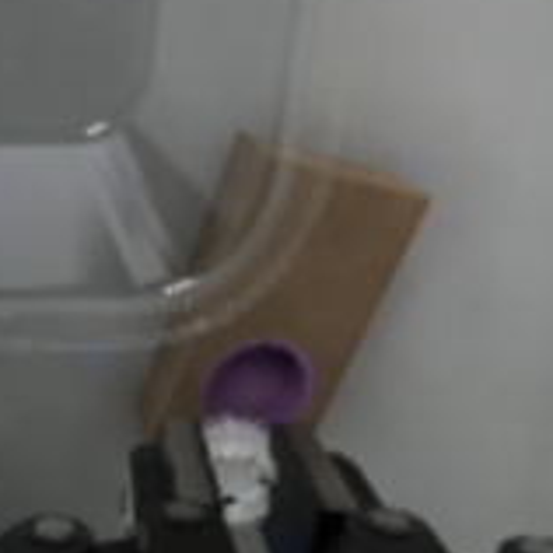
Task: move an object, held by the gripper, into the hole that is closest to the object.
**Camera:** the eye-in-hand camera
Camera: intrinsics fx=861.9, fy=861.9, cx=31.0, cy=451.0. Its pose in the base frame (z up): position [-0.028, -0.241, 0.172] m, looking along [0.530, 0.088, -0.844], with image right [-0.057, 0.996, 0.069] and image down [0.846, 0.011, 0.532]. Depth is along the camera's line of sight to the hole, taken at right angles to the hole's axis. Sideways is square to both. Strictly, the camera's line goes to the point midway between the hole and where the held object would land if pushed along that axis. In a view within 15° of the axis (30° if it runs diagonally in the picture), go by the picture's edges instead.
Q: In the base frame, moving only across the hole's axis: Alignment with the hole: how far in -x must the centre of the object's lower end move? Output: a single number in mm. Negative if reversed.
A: 5.4
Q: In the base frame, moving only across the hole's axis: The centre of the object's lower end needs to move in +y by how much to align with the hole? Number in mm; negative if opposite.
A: 8.3
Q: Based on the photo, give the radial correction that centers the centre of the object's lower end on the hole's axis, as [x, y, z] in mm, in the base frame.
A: [-5.4, 8.3, 0.0]
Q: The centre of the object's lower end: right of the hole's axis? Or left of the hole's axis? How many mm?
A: Left, 9.9 mm
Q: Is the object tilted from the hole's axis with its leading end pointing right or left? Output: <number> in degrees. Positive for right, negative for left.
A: 12.3
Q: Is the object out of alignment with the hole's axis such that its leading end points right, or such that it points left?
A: Right
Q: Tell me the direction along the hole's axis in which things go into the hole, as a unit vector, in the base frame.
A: [0.00, 0.00, -1.00]
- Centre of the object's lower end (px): (231, 453)
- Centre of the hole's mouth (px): (254, 391)
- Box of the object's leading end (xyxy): [180, 411, 282, 492]
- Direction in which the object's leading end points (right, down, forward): [0.14, -0.58, 0.80]
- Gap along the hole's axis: 15.6 mm
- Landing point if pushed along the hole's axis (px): (211, 413)
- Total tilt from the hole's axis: 12.7 degrees
